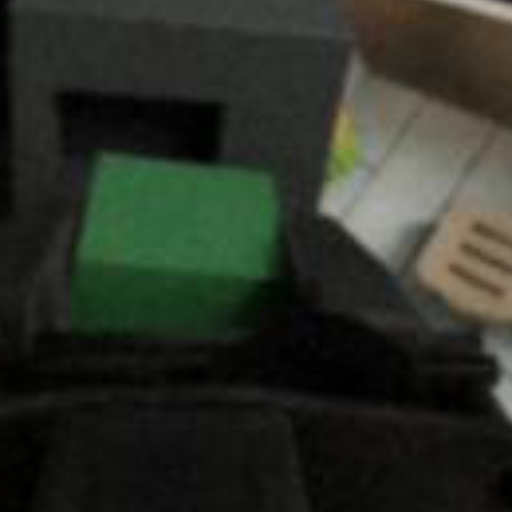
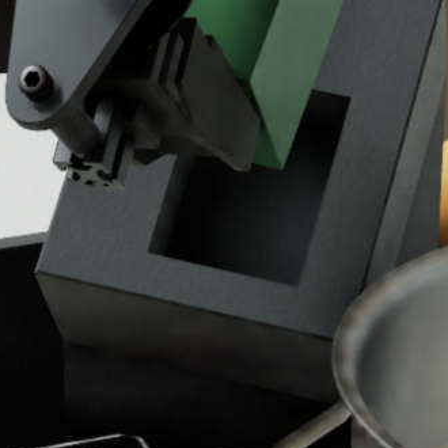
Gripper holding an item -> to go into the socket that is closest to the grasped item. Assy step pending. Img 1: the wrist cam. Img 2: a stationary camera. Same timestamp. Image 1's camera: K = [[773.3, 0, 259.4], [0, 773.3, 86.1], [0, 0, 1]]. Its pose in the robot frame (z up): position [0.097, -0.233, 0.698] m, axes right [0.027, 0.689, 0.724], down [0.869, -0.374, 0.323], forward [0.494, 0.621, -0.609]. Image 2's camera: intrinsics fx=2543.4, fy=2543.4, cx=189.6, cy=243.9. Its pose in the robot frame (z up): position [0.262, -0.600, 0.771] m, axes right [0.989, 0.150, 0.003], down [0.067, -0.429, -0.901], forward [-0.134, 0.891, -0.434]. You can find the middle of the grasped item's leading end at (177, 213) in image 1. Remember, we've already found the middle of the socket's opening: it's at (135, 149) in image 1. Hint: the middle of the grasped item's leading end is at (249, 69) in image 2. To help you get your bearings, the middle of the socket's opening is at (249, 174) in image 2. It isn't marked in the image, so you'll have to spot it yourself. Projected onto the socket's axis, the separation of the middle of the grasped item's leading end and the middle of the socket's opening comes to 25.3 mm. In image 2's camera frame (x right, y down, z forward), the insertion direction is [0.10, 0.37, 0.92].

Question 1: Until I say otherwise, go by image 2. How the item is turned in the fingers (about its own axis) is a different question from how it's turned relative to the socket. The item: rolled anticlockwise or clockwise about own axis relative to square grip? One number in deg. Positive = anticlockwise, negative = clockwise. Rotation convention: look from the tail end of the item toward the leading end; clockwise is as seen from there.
-7
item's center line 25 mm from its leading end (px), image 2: (226, 7)
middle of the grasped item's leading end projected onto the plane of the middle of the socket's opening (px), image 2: (259, 124)
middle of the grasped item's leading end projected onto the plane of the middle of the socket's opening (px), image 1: (180, 149)
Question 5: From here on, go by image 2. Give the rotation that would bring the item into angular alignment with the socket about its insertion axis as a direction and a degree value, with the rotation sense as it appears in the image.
anticlockwise 3 deg
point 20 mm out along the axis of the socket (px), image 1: (129, 199)
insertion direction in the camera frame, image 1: [-0.07, -0.49, 0.87]
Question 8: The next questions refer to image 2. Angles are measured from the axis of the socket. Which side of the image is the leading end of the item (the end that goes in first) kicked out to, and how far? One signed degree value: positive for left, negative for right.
-5°
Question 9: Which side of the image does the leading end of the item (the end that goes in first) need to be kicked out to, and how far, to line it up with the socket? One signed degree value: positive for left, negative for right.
5°
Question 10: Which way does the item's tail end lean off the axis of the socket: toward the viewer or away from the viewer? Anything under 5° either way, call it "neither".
neither
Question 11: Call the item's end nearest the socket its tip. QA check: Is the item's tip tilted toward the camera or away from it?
The tip is tilted 2° toward the camera.
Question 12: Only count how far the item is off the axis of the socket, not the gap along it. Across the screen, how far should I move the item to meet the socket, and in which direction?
4 mm to the left
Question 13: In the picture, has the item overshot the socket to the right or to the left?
It has overshot to the right.
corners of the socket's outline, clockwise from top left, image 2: (204, 66), (351, 97), (297, 287), (146, 252)
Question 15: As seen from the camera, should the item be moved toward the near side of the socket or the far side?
near
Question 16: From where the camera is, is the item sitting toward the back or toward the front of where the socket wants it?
back
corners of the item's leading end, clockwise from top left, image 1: (98, 151), (271, 173), (249, 270), (86, 253)
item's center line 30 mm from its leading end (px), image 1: (175, 303)
